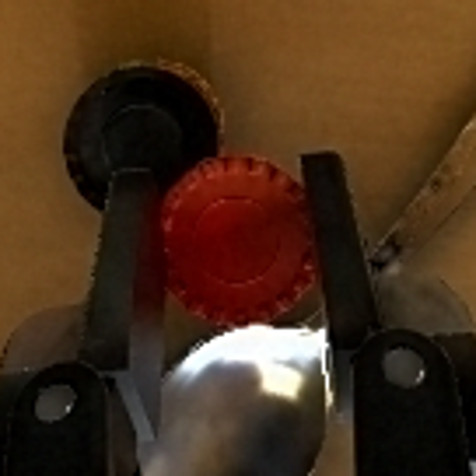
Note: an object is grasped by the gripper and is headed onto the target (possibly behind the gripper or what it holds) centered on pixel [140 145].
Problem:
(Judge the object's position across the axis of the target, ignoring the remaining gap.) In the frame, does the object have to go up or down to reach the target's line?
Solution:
It has to go up in the frame.

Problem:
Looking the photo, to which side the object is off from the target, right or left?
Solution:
Right

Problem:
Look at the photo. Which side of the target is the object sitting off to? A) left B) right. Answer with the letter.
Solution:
B

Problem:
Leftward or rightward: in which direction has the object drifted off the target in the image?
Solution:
Rightward
